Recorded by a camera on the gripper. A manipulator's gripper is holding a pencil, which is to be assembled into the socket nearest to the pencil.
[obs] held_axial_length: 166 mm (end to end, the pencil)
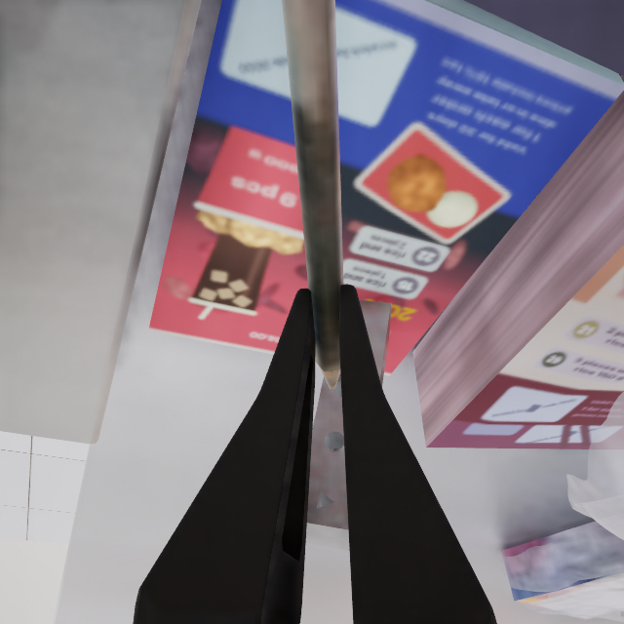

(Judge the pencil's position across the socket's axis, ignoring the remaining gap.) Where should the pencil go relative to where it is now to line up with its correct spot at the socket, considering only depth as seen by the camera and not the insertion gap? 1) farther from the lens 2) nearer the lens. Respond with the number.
2
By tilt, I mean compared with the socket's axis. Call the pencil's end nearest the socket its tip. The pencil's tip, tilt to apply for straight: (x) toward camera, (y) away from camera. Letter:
y
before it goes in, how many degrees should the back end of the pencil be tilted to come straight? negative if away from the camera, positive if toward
+4.4°
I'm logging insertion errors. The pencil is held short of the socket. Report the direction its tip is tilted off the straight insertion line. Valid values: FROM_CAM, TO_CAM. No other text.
TO_CAM
